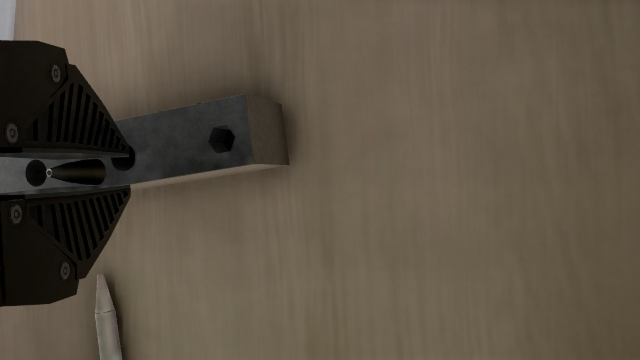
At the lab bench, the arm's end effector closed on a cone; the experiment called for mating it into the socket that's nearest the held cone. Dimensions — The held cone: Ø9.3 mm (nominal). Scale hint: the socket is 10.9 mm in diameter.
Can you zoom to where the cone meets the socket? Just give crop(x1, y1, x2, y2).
crop(30, 110, 160, 240)
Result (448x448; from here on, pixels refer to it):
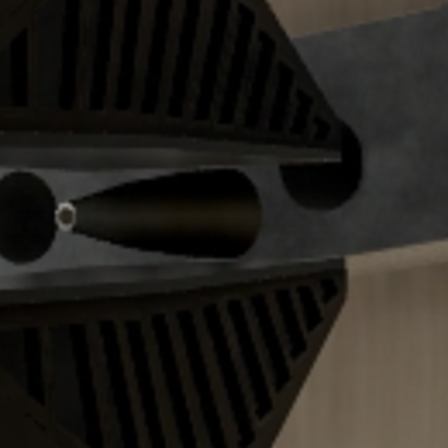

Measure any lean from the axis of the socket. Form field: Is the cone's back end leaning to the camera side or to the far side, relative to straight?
The back end leans 5° to the far side.

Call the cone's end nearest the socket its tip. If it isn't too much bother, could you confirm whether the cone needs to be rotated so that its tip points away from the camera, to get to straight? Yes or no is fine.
Yes

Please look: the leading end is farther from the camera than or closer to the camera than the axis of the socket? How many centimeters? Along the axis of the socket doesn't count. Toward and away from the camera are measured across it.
0.0 cm

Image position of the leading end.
(227, 213)

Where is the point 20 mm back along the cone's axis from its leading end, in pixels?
(66, 216)

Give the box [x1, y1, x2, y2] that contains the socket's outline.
[279, 113, 362, 212]

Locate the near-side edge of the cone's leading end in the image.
(262, 214)

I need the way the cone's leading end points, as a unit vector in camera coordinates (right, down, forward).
[0.40, -0.03, 0.92]

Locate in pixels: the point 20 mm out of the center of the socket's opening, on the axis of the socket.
(192, 157)

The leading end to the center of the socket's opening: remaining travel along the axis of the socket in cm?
1.5 cm

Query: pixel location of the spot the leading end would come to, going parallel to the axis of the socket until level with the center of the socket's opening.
(323, 213)

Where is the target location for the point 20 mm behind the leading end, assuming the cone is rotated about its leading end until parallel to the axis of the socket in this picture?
(80, 213)

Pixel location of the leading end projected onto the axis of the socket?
(224, 159)

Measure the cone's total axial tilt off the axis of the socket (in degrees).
5°
